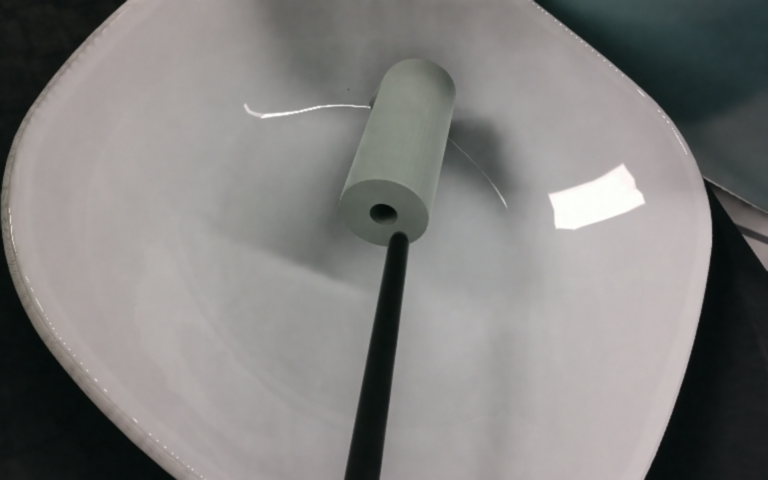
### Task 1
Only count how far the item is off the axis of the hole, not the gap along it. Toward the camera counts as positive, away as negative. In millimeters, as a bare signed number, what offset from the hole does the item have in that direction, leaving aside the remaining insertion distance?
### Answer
-1.3

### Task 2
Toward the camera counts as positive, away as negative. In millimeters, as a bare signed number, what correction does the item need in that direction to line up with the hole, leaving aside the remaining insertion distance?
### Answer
1.3

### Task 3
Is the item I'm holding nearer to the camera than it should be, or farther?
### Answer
It's farther than it should be.

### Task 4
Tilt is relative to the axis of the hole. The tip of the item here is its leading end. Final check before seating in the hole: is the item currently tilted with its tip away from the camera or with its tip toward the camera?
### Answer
It is tilted with its tip 2° away from the camera.

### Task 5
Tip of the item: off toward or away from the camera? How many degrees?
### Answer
Away, 2°

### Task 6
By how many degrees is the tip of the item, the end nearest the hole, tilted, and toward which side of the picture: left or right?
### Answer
4° to the left

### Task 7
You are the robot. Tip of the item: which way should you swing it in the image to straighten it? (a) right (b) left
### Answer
a

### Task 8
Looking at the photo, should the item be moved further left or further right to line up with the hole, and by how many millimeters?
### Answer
Further left, 3.9 mm
